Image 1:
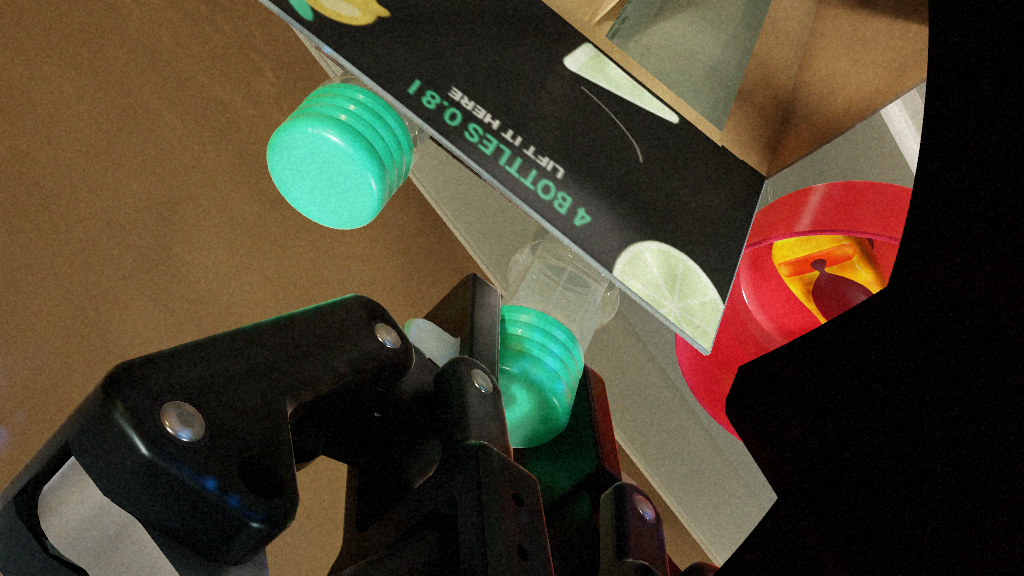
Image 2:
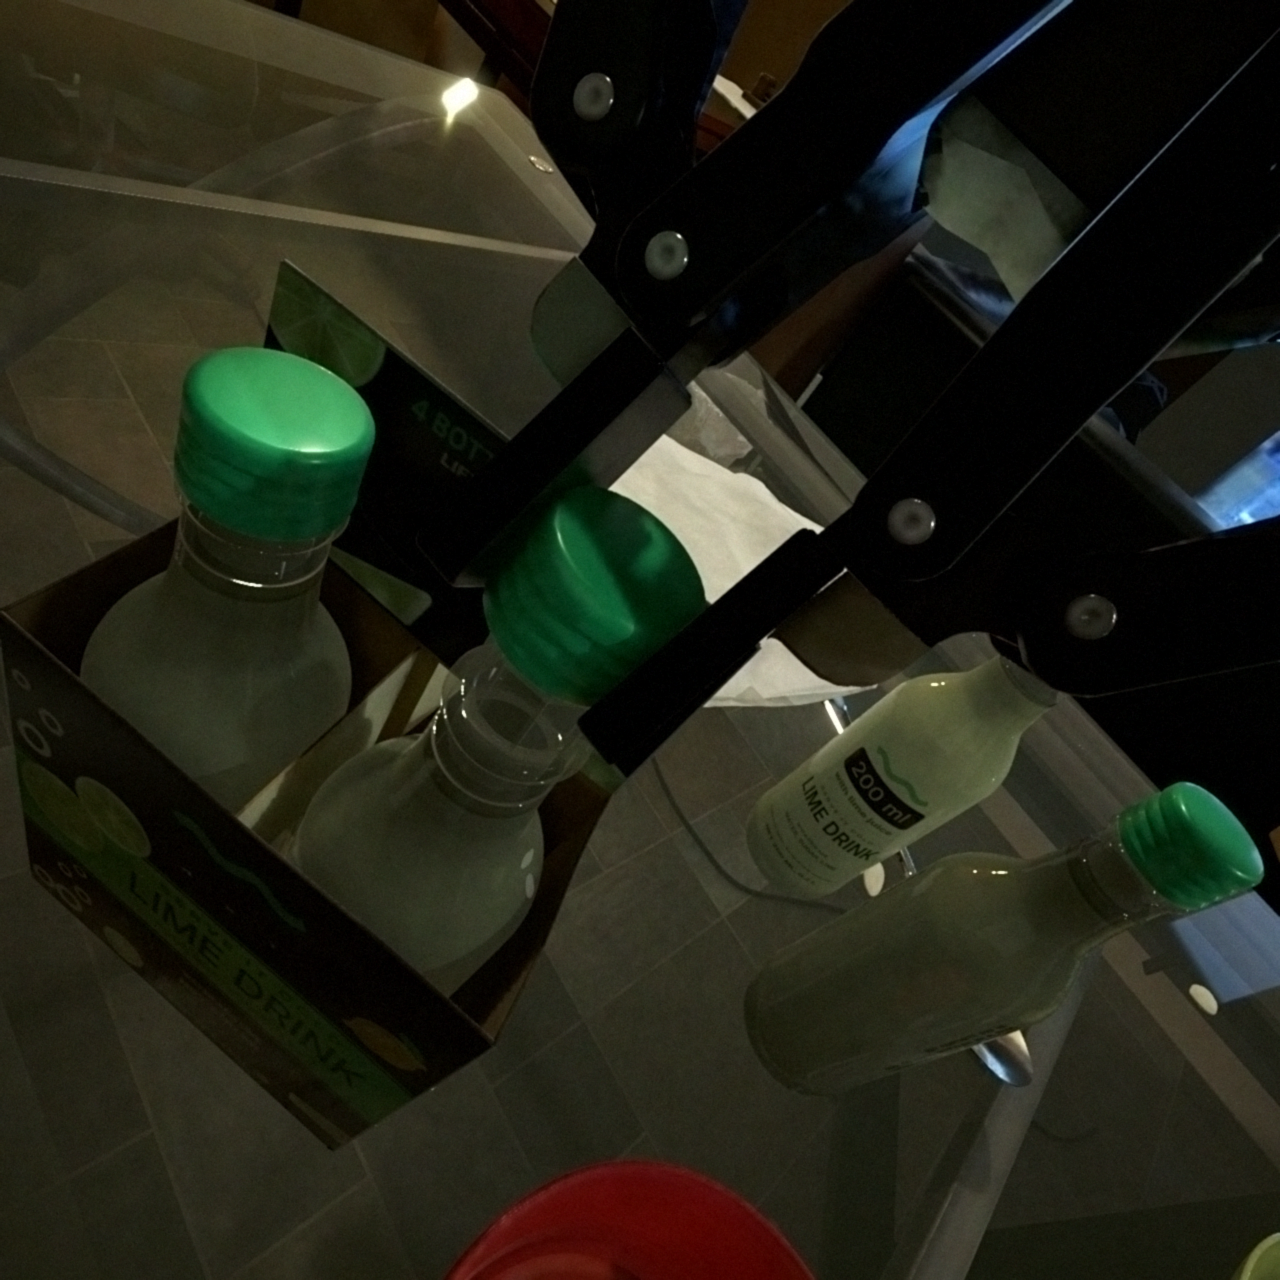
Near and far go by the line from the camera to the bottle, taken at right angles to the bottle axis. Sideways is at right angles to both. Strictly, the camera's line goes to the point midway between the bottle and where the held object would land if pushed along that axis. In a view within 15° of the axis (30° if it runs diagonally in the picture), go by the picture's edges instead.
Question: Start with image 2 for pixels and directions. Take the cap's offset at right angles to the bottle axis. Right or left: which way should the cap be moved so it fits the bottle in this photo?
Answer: right
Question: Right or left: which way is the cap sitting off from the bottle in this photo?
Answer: left
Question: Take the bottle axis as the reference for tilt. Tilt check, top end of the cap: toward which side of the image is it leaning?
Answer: Right
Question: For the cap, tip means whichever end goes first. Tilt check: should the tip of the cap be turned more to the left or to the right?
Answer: right
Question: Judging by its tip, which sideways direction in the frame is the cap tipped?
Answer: Left
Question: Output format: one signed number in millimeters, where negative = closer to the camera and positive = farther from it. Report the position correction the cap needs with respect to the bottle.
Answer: 1
